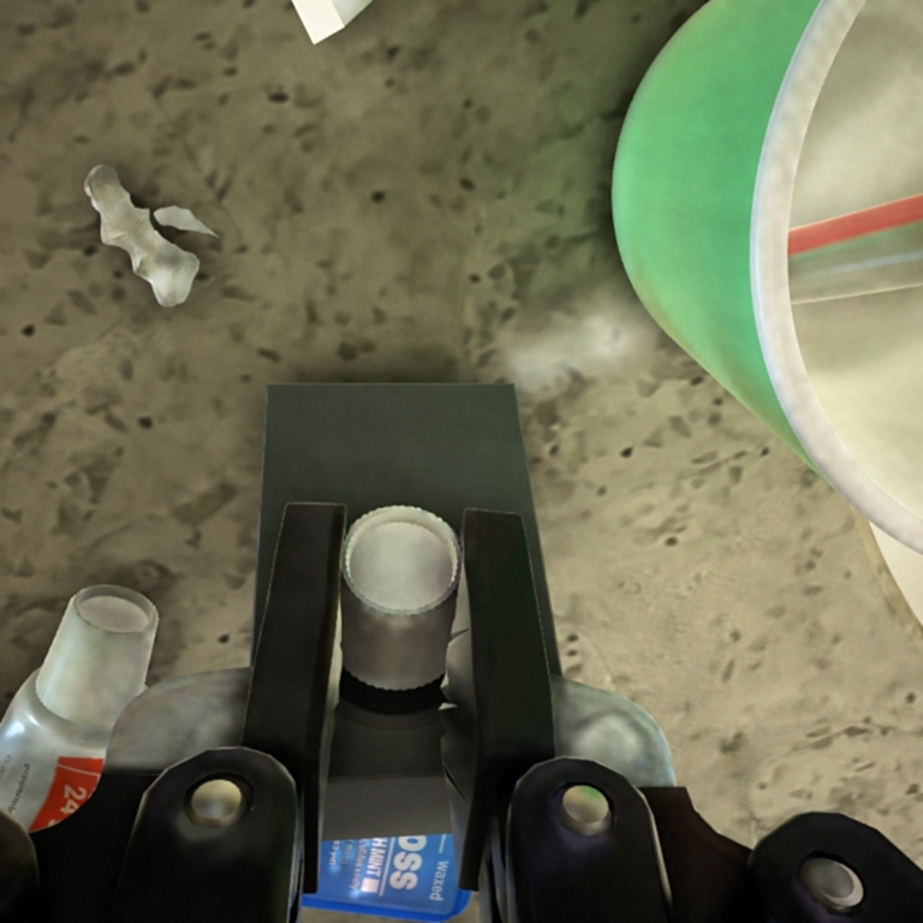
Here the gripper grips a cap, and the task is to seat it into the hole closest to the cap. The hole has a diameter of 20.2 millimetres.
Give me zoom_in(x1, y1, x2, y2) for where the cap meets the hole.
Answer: zoom_in(220, 500, 490, 770)
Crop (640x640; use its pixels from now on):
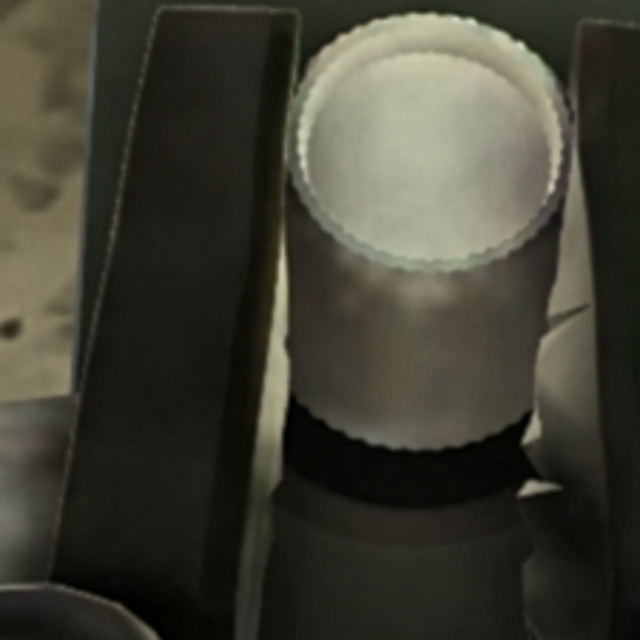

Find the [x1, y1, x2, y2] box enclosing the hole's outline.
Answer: [228, 181, 596, 508]

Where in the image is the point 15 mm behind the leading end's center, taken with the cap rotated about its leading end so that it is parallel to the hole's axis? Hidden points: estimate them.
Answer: (429, 151)

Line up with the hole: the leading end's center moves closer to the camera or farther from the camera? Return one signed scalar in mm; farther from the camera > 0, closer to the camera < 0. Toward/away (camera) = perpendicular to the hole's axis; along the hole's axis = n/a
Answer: -0.3

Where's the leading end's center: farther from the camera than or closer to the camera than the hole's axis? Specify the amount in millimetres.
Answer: farther, 0.3 mm

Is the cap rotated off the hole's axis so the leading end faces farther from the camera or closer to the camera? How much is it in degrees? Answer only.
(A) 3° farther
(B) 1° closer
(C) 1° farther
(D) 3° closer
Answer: A

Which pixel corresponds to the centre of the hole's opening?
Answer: (414, 337)

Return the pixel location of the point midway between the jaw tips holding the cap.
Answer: (428, 164)

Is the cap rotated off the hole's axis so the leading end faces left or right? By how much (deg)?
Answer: 0°

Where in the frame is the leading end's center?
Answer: (418, 304)

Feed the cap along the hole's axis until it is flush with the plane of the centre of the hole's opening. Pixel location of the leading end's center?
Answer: (416, 332)

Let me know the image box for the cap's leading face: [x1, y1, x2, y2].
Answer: [257, 164, 577, 455]

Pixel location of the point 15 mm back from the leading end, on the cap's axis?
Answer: (430, 166)

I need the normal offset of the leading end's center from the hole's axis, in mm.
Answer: 0.3 mm
